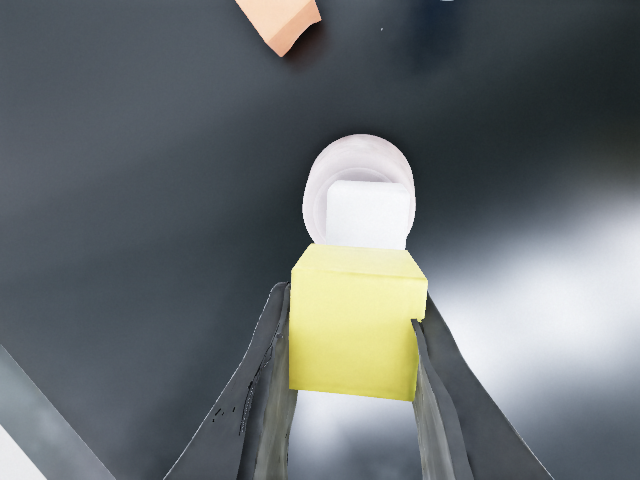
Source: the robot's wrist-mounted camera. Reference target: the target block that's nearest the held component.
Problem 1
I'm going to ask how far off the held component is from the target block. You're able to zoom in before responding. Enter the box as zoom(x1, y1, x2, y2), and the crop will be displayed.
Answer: zoom(200, 150, 500, 450)
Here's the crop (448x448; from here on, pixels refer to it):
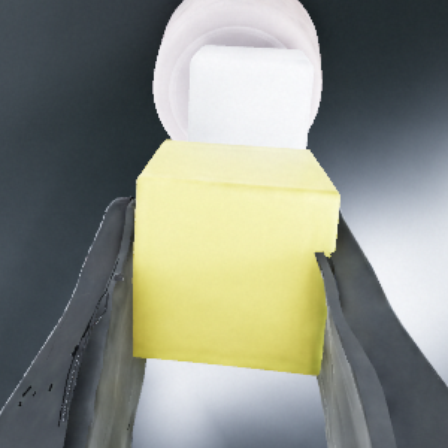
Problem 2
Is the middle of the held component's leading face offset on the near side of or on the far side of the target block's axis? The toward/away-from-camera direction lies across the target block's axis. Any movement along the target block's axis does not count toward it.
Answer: Far side
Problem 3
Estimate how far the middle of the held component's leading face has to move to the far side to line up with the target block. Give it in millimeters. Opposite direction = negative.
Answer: -18
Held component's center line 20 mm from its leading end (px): [230, 248]
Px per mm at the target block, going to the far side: 3.5
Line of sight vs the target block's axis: 15 degrees
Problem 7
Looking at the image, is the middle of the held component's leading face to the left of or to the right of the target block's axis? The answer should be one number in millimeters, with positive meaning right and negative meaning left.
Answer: -4
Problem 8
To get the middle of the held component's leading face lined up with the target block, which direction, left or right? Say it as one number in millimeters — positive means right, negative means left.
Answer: +4
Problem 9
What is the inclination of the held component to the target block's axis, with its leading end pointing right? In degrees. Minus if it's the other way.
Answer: -1
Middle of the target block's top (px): [248, 118]
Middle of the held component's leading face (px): [231, 214]
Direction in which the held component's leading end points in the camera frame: [0.11, -0.19, 0.98]
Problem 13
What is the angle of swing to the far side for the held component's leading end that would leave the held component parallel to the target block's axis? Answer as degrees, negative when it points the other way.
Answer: -6
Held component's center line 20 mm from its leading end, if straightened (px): [228, 258]
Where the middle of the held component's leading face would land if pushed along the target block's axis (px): [233, 177]
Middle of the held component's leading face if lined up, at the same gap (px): [248, 145]
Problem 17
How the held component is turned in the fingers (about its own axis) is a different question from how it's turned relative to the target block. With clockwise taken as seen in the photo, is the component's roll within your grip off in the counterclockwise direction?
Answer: No
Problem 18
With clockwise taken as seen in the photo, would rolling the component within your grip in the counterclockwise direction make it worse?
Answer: No
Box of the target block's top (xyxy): [187, 57, 315, 176]
